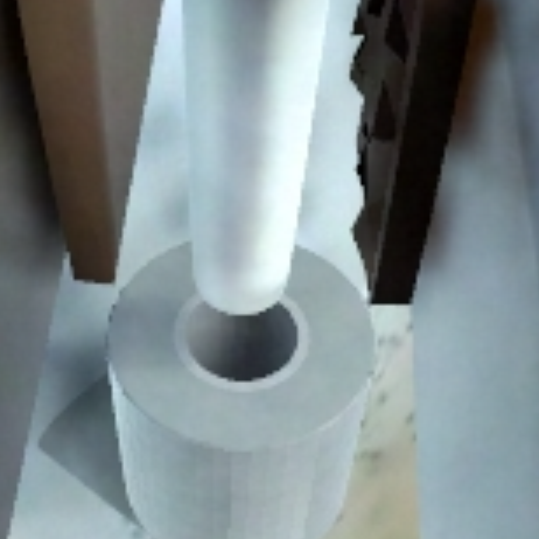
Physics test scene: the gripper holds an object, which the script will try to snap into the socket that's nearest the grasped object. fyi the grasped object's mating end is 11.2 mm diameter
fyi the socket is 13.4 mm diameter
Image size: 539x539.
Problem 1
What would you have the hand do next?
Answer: Shift the object 2 mm away from the camera. Then guide it straight in.
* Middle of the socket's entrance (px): [241, 334]
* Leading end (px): [240, 282]
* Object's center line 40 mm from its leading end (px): [253, 32]
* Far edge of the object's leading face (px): [241, 246]
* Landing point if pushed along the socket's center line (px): [237, 350]
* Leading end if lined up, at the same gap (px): [244, 265]
